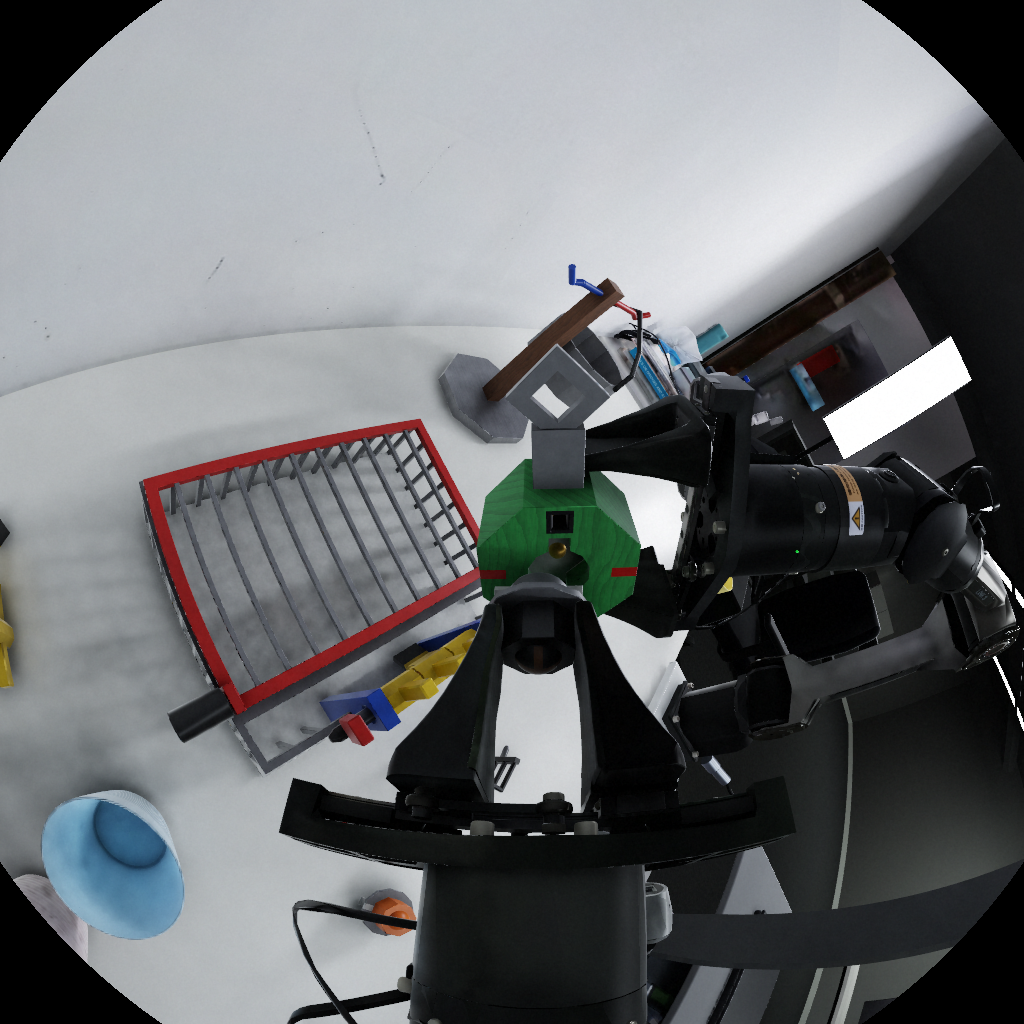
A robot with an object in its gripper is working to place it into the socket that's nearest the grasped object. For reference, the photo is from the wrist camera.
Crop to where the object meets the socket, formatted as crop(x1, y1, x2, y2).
crop(440, 480, 630, 670)
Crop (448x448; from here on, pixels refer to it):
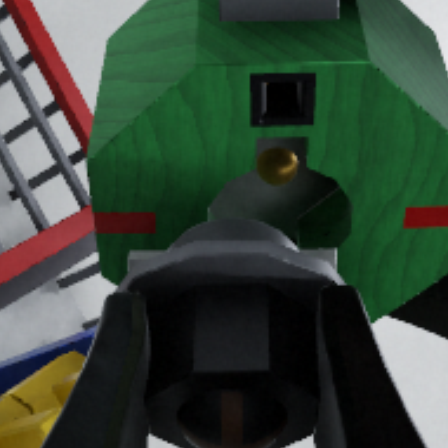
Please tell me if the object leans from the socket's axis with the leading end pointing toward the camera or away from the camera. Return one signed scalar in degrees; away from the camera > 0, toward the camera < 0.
-6
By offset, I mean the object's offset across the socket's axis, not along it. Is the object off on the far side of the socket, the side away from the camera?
Yes
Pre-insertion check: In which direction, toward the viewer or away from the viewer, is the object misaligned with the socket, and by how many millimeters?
Away from the viewer, 2.0 mm
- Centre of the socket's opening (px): x=281, y=220
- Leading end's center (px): x=232, y=257
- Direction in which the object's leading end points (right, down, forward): [0.04, -0.64, 0.77]
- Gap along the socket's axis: 7.0 mm
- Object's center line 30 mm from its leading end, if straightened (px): x=233, y=396
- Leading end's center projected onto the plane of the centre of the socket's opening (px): x=232, y=230
